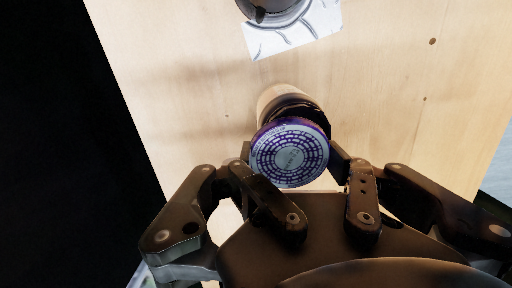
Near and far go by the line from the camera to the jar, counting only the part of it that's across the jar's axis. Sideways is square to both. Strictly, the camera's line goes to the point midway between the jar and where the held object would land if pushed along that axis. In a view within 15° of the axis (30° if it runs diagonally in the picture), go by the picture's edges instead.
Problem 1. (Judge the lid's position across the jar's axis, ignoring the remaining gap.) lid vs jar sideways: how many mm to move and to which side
12.8 mm, right

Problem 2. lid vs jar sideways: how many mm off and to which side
12.8 mm, left

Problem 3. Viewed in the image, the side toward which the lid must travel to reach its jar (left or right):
Right

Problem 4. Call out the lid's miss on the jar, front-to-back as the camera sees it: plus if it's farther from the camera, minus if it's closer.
+2.4 mm

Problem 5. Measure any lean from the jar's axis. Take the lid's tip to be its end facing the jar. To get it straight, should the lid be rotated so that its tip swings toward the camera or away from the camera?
Away from the camera

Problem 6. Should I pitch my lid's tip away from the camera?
Yes.

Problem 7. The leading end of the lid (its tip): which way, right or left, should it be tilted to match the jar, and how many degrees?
Left, 3.5°
